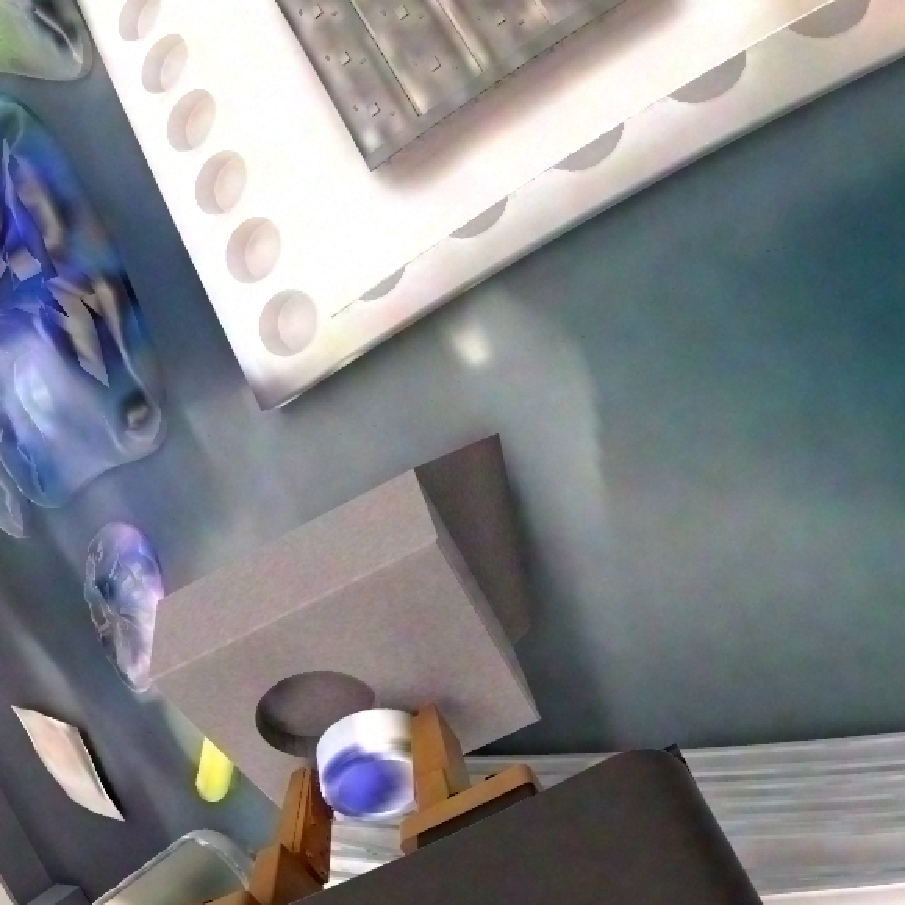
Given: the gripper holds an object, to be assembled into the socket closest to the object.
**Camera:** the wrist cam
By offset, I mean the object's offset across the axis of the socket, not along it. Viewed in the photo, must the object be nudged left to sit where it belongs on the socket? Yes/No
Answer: Yes

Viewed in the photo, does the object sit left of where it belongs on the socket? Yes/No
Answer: No

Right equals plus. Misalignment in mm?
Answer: 13.3 mm

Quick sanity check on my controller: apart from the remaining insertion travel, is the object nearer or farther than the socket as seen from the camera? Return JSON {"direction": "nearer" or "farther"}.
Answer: {"direction": "farther"}

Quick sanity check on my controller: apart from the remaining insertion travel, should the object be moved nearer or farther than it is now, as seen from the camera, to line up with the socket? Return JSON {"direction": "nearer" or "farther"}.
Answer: {"direction": "nearer"}

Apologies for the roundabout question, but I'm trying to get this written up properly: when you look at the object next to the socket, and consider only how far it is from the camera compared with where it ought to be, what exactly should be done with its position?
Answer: Move it closer to the camera
